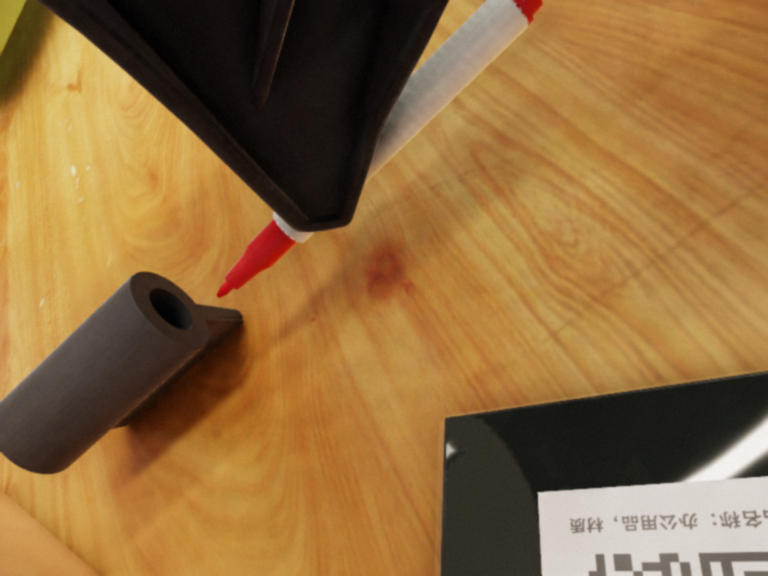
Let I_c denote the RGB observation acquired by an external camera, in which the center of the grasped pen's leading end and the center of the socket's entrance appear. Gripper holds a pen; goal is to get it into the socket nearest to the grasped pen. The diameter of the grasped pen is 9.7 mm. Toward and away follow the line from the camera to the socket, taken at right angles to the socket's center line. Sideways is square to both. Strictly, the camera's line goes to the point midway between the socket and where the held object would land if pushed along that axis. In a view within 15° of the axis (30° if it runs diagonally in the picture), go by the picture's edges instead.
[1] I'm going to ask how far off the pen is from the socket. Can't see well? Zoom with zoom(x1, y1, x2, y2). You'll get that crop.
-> zoom(80, 170, 340, 430)
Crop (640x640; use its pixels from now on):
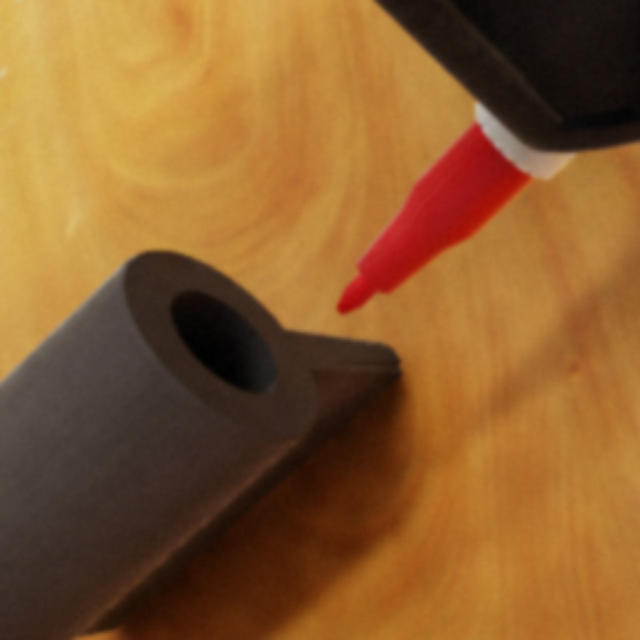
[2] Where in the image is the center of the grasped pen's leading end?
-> (340, 310)
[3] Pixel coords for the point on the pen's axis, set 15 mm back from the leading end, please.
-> (445, 208)
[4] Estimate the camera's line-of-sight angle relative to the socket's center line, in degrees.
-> 63
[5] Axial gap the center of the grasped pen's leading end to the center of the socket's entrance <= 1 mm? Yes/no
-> no
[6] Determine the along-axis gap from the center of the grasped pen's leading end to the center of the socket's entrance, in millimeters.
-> 6
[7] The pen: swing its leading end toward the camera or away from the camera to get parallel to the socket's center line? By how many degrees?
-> 1 degree toward
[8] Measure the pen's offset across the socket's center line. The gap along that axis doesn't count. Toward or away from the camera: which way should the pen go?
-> Toward the camera
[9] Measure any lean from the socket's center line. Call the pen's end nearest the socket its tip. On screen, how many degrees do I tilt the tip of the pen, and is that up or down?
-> 2°, up
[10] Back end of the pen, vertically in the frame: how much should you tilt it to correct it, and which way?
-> 2°, down
